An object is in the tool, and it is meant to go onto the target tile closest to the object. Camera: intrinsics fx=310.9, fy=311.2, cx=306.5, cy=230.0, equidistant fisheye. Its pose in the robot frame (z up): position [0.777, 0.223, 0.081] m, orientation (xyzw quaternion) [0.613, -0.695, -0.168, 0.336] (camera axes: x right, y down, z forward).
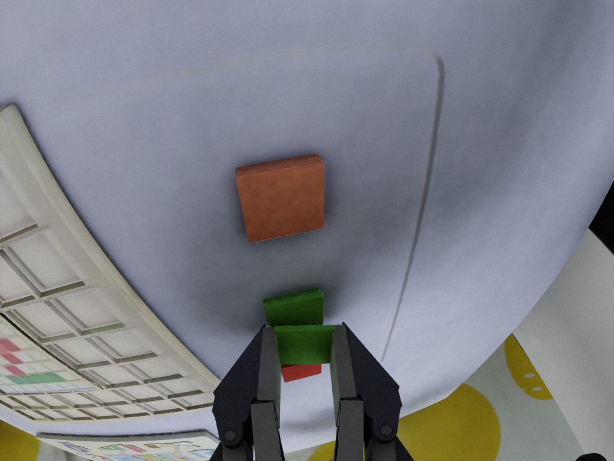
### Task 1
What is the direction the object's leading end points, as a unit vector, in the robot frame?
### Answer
[-0.19, -0.21, -0.96]

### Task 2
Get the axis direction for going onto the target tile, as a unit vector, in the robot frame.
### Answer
[0.00, 0.00, -1.00]

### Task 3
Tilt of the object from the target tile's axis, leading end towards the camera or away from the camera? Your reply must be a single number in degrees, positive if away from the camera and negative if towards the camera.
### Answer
13

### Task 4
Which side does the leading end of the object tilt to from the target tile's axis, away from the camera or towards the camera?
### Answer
away

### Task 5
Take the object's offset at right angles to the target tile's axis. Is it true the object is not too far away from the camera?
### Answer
No

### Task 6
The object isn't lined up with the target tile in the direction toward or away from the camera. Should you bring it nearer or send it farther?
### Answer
Nearer

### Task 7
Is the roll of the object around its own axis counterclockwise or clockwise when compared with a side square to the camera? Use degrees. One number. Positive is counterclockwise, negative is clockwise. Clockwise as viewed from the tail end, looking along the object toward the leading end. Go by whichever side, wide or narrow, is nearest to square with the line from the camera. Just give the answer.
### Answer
-2

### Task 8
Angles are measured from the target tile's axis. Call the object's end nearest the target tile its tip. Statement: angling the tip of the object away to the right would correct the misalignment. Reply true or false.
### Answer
false

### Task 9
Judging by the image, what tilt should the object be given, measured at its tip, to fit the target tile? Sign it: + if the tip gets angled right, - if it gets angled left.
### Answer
-11°

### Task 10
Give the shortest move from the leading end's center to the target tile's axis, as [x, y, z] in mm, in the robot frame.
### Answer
[5.7, 0.4, 0.0]

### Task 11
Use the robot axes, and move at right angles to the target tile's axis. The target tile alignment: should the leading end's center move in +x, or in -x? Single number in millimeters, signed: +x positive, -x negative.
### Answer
6
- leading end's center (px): [304, 343]
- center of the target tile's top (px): [296, 318]
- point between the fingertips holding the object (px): [304, 346]
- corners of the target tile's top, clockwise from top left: [265, 308], [324, 295], [323, 325], [272, 337]
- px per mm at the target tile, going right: 2.2
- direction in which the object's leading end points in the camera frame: [-0.04, -0.52, 0.86]
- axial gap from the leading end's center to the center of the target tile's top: 11 mm
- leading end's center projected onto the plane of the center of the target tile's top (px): [298, 324]
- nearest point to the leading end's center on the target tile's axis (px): [302, 338]
